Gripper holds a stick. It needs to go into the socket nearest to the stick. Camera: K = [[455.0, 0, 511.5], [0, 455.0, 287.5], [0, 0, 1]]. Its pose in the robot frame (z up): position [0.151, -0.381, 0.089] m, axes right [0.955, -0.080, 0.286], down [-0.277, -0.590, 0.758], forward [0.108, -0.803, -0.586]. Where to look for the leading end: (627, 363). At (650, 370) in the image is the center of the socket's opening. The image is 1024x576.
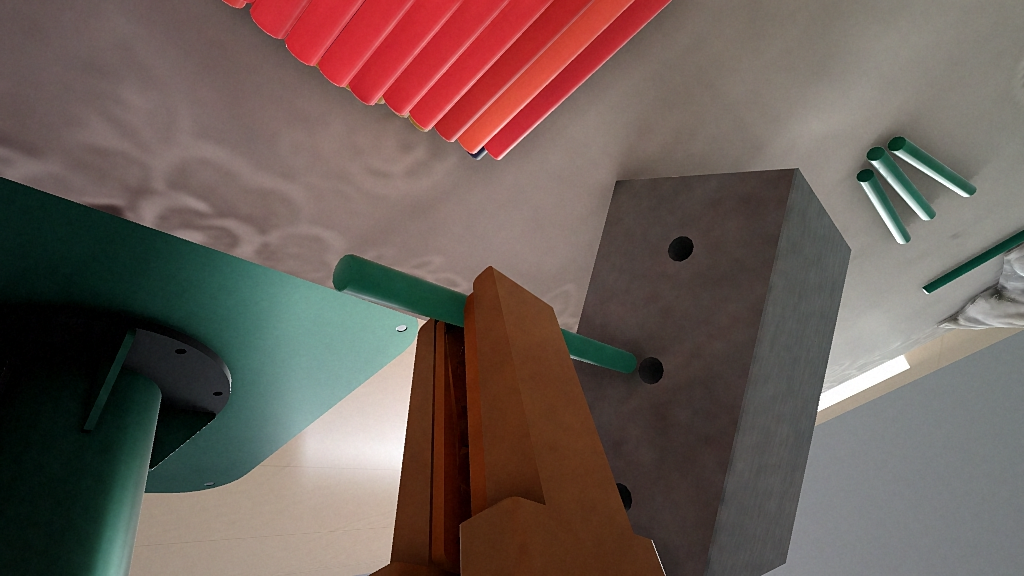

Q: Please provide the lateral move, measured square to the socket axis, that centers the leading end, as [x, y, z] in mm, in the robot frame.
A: [3.0, 2.7, 4.4]

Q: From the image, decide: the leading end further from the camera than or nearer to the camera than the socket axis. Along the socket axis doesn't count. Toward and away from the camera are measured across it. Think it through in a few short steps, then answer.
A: Leading end at (627, 363), socket at (650, 370)
Gap along the axis ≈ 0.6 mm
Pushed straight in, it lands at (629, 363)
Its miss has a component of 22.8 px further from the camera
Scale that way ≈ 3.84 px/mm
Offset = 22.8 / 3.84 = 5.9 mm
Final answer: further

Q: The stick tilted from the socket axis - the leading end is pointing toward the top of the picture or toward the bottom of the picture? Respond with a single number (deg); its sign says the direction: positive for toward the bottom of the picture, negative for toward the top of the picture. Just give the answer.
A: 1

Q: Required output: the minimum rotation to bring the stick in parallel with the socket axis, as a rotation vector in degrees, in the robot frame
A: [-1, -1, 4]

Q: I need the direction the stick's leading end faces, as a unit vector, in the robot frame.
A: [0.62, -0.78, -0.03]

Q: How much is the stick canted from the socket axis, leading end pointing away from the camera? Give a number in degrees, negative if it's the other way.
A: 4

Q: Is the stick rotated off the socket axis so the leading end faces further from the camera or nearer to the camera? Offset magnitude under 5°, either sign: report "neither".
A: neither

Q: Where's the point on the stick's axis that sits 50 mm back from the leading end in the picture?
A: (483, 317)

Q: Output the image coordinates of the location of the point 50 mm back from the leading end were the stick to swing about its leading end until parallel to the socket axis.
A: (468, 320)
